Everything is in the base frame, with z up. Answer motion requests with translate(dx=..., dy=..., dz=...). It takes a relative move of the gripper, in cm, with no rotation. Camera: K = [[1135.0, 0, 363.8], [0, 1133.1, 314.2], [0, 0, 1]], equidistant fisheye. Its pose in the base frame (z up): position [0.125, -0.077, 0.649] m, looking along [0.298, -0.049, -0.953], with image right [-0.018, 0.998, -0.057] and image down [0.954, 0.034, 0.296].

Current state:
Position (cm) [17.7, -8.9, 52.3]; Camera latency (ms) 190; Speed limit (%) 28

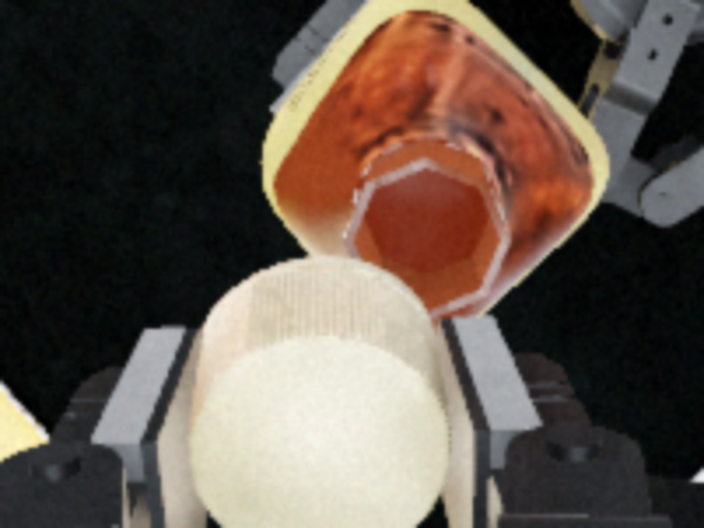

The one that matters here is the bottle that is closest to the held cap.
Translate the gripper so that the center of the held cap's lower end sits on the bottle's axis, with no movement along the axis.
translate(dx=-1.1, dy=1.4, dz=0.0)
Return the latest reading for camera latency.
190 ms
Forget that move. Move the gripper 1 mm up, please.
translate(dx=0.0, dy=0.0, dz=0.1)
